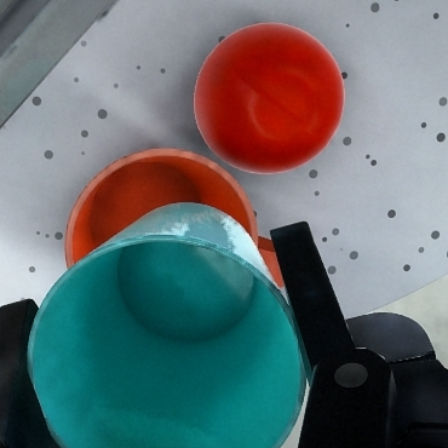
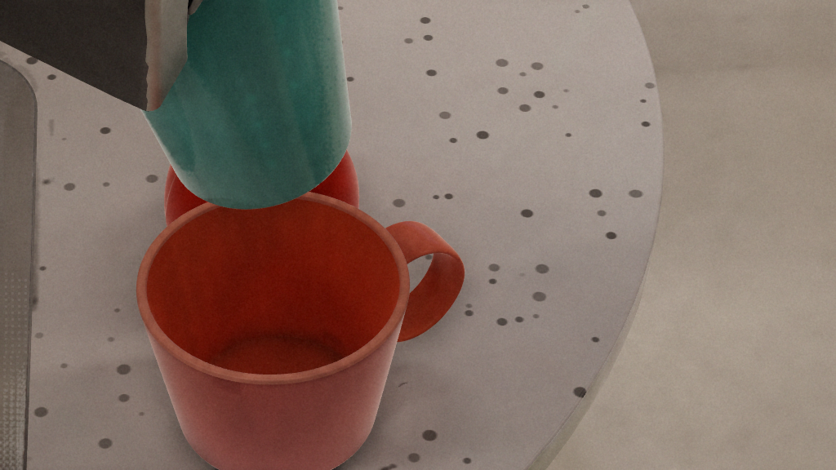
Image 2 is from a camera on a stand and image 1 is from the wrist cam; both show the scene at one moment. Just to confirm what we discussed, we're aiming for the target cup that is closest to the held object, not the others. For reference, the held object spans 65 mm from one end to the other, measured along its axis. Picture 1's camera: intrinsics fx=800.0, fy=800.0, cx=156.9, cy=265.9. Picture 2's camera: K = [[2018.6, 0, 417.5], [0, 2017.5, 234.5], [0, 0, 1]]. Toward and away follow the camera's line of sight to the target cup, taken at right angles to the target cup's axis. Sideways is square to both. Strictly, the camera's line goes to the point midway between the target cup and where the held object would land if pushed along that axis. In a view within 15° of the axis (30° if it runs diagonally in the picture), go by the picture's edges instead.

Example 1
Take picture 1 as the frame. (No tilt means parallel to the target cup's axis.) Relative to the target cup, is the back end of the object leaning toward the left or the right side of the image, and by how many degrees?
Toward the left side, 11 degrees

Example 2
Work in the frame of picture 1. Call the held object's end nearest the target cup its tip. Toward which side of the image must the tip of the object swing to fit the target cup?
Left

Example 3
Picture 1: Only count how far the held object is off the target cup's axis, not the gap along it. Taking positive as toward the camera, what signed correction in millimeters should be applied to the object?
-2 mm

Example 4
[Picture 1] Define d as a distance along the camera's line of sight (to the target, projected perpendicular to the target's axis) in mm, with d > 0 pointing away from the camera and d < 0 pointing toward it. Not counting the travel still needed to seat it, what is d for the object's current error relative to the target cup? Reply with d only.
-2

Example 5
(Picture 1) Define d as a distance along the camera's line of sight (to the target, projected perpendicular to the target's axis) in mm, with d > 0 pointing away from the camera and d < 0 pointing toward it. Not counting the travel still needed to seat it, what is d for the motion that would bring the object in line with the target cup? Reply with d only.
2

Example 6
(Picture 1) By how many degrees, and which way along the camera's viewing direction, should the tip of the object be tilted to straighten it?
8° toward the camera

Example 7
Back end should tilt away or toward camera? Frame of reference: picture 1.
away

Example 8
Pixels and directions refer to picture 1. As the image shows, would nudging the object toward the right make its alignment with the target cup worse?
Yes

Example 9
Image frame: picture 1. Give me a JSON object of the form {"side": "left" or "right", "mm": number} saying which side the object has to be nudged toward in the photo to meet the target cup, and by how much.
{"side": "left", "mm": 2}

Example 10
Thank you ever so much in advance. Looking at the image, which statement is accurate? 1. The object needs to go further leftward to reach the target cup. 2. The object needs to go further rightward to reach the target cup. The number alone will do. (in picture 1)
1
